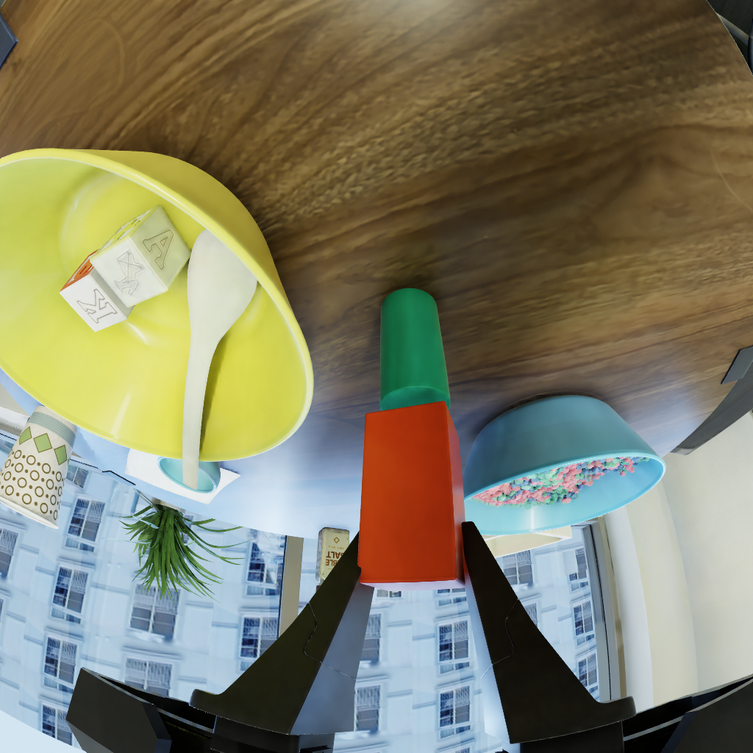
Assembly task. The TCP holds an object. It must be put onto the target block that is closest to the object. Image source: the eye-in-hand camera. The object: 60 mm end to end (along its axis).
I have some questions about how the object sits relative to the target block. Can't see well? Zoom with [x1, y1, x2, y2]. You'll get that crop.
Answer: [190, 340, 520, 670]
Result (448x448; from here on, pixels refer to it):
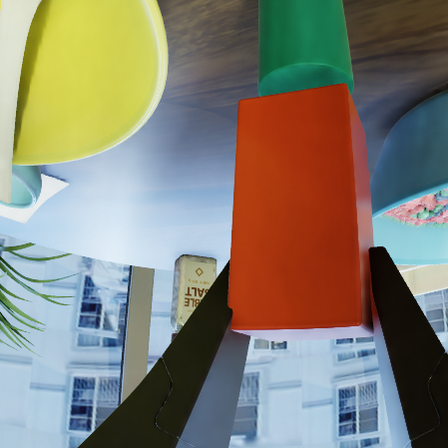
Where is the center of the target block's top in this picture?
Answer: (306, 91)
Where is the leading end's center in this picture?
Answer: (305, 116)
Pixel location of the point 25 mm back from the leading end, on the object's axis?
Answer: (307, 201)
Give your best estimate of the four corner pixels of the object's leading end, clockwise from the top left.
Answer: (237, 98), (345, 79), (365, 132), (273, 146)
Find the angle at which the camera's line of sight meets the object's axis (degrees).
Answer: 60
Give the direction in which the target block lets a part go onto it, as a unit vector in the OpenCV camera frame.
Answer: [0.02, -0.80, 0.61]
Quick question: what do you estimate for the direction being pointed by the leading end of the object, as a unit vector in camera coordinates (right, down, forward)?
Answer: [0.03, -0.80, 0.60]
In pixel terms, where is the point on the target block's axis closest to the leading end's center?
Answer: (307, 122)
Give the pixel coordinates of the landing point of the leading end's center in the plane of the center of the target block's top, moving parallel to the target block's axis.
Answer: (304, 85)
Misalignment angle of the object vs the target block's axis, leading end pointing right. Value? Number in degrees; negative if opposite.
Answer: 0
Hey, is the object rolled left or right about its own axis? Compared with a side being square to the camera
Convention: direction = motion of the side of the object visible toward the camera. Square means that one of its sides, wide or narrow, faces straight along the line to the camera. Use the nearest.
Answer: left
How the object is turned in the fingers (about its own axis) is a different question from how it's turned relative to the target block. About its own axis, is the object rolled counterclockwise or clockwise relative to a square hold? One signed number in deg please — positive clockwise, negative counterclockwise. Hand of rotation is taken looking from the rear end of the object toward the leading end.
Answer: -10
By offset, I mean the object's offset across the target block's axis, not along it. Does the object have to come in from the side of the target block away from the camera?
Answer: No
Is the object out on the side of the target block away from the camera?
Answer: No
